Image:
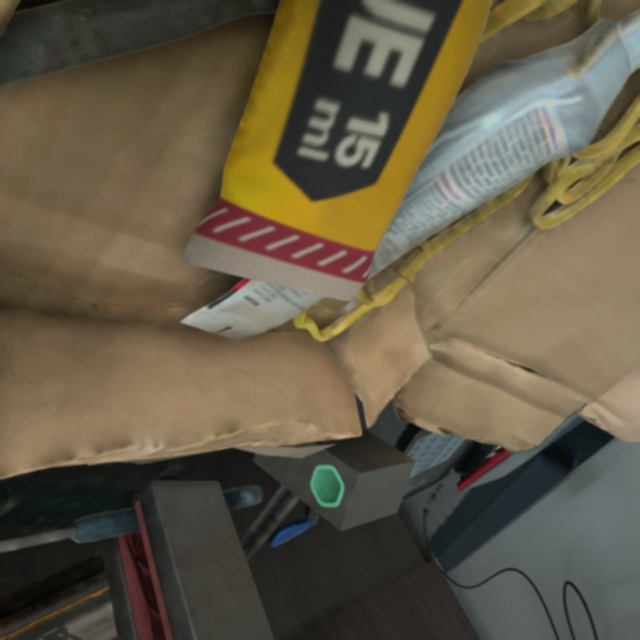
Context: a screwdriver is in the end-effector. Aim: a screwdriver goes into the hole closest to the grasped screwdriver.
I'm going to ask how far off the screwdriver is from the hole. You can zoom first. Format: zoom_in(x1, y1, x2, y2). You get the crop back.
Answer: zoom_in(190, 350, 390, 550)
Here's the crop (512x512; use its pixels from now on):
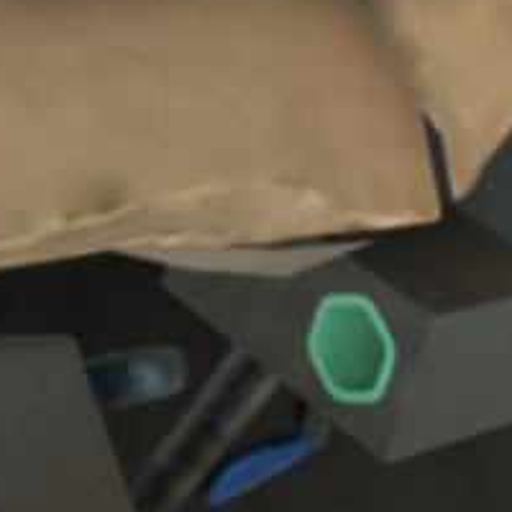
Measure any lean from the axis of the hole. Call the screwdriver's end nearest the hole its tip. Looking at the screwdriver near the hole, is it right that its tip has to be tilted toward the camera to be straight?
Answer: Yes
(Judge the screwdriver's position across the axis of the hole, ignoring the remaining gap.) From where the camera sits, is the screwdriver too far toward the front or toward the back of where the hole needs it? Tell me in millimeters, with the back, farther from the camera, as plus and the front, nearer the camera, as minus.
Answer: -4.7 mm
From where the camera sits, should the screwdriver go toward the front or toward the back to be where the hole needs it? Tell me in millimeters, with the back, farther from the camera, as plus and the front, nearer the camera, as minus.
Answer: +4.7 mm
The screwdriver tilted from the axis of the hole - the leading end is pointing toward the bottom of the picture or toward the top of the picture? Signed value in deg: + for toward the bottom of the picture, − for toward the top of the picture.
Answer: 0
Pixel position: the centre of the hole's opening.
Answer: (350, 348)
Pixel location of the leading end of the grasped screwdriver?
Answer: (175, 367)
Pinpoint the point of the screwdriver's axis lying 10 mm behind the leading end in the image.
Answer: (106, 382)
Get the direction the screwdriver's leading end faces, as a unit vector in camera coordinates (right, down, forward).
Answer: [0.58, 0.10, 0.81]
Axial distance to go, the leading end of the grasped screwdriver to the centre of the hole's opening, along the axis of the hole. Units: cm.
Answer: 3.16 cm
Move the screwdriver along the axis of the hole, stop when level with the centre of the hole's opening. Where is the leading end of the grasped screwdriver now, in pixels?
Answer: (376, 323)
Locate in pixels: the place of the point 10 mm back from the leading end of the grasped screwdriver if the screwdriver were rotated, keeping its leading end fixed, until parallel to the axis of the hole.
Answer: (98, 384)
